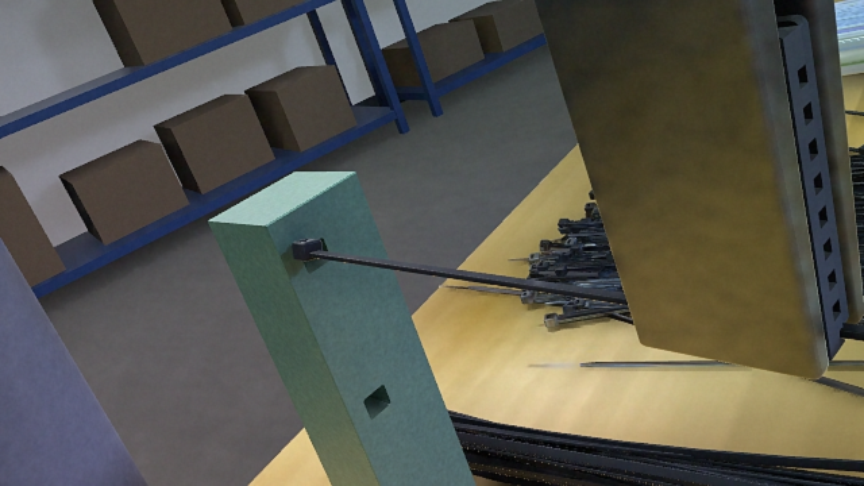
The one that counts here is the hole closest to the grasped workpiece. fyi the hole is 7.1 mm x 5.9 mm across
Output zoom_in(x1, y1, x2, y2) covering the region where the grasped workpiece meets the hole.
zoom_in(240, 190, 380, 330)
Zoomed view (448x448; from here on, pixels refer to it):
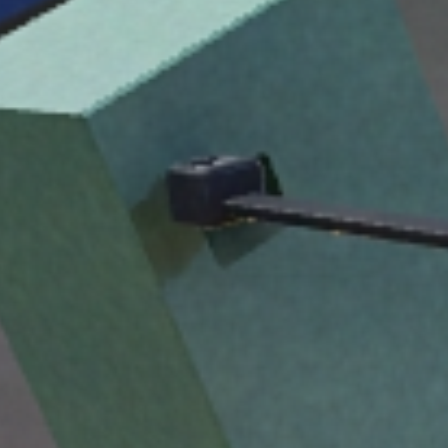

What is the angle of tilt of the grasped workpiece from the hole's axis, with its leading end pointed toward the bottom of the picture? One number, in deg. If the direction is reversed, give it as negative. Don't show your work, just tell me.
-1

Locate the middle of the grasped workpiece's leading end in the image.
(194, 187)

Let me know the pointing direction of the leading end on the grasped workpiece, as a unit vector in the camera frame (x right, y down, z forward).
[-0.67, -0.07, 0.74]

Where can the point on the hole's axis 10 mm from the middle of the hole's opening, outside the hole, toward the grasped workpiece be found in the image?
(328, 221)

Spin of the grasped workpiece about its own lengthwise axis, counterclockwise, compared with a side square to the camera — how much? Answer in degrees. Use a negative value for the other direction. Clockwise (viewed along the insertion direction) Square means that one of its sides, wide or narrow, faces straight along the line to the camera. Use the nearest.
19

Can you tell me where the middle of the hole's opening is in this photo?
(242, 210)

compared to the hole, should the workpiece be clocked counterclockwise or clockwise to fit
counterclockwise

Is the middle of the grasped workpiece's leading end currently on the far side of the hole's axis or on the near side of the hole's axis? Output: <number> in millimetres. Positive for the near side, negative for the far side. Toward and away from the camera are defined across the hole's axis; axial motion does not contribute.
4.5

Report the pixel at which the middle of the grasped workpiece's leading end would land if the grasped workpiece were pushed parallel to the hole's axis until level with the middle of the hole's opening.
(190, 187)

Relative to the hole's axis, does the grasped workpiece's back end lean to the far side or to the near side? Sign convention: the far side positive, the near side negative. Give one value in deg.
-1

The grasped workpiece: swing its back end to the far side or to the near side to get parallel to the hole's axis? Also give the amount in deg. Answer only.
far side, 1 degree
